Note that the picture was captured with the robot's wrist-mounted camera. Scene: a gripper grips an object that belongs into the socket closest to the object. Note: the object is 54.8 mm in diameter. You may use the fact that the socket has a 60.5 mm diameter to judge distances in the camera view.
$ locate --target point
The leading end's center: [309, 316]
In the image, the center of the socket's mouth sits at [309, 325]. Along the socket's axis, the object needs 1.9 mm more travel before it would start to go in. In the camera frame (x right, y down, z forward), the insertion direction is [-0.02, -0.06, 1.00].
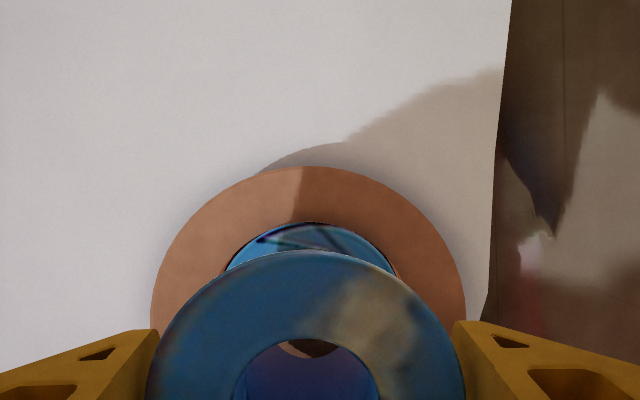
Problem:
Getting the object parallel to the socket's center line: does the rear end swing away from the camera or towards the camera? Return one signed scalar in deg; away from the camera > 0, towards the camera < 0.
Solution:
2
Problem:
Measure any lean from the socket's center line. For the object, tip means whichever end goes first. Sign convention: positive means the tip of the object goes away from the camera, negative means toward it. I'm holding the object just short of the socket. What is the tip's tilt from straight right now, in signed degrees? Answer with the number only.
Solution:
2
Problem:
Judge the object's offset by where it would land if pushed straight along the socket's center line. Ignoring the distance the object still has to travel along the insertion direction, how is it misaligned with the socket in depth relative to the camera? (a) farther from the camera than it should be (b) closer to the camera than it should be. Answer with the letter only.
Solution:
b
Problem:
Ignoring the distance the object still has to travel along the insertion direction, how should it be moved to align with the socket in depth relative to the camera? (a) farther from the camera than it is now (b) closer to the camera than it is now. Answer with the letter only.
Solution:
a
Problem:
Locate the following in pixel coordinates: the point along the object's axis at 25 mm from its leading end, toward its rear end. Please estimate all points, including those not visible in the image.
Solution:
[308, 345]
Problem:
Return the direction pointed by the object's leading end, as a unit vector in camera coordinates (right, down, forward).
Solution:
[-0.01, -0.03, 1.00]
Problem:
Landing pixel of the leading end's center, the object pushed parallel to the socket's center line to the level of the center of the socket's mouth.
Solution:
[309, 314]
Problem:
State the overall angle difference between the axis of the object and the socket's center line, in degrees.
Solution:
2
